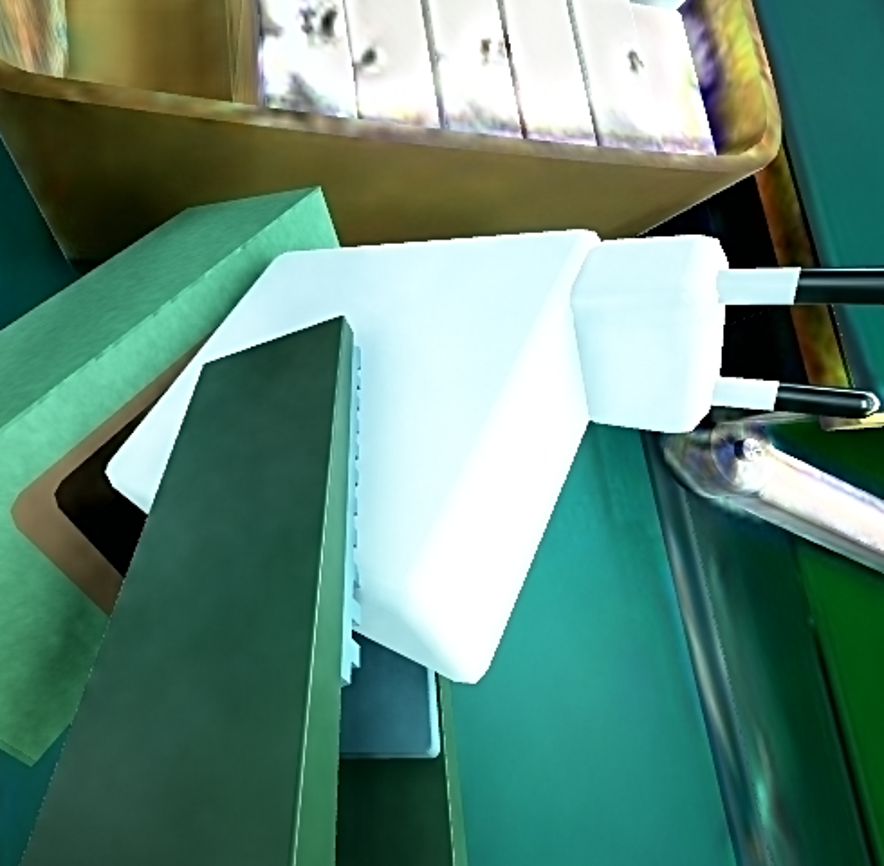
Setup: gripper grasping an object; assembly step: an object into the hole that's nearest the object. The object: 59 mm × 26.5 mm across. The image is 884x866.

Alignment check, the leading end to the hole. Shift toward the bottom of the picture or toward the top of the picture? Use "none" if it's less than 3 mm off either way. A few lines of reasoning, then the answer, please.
Leading end at [231, 393], hole at [214, 436]
Gap along the axis ≈ 2.8 mm
Pushed straight in, it lands at [222, 391]
Its miss has a component of 45.6 px toward the top of the picture
Scale that way ≈ 4.78 px/mm
Offset = 45.6 / 4.78 = 9.5 mm
=> down
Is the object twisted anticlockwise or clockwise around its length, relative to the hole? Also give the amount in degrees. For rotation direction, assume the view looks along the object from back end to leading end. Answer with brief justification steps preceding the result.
Across its leading end, its midline runs from [143, 509] to [302, 298]
Matched to the hole, that would run from [127, 492] to [311, 316]
So it's rolled about 10° anticlockwise
=> anticlockwise, 10°
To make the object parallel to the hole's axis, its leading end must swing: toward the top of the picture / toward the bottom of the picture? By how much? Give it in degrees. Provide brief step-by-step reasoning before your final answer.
Leading end at [231, 393]
50 mm back along its center line: [454, 433]
If it were straight, that would be at [454, 437]
The difference has a component of 3.3 px toward the top of the picture
At about 6.91 px/mm, that's 3.3 / 6.91 = 0.5 mm
Its back end leans asin(0.5 / 50) = 1° that way, so its leading end points toward the bottom of the picture
=> up, 1°
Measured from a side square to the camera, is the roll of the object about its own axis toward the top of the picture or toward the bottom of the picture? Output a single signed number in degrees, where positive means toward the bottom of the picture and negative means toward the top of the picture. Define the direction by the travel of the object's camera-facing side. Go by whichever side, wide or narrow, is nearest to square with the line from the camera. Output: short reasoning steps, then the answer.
Across its leading end, its midline runs from [143, 509] to [302, 298]
Square to the camera, that would run from [207, 530] to [255, 253]
So it's rolled about 34° toward the top of the picture
=> -34
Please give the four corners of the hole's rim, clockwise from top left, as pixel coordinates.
[45, 494], [278, 292], [323, 399], [142, 597]
